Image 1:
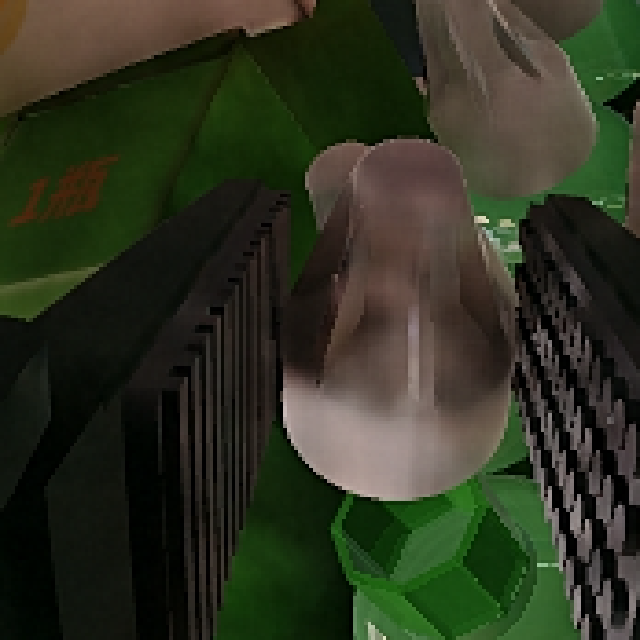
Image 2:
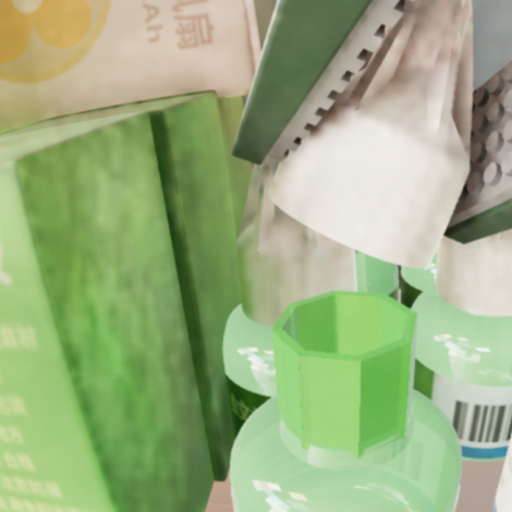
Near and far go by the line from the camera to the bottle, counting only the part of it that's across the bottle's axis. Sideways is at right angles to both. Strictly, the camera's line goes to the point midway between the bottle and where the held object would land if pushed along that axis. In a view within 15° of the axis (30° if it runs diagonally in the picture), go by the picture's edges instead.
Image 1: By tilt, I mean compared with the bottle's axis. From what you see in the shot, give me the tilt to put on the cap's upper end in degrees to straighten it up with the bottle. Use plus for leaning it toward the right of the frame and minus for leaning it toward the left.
-21°
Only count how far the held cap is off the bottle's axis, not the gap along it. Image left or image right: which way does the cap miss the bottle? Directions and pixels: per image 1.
Image right
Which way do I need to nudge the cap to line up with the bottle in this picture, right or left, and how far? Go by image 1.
Left, 8 mm
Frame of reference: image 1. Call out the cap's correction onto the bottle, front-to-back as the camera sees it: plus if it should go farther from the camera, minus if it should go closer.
-6 mm
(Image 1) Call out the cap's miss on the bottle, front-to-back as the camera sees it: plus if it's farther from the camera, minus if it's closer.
+6 mm
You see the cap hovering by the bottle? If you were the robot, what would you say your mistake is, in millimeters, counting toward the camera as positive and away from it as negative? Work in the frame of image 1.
-6 mm
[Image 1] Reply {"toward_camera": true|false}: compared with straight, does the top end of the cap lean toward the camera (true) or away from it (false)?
{"toward_camera": true}
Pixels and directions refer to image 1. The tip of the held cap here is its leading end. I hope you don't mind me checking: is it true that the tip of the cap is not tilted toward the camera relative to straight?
Yes
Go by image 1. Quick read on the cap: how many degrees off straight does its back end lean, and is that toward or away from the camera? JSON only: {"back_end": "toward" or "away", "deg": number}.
{"back_end": "toward", "deg": 16}
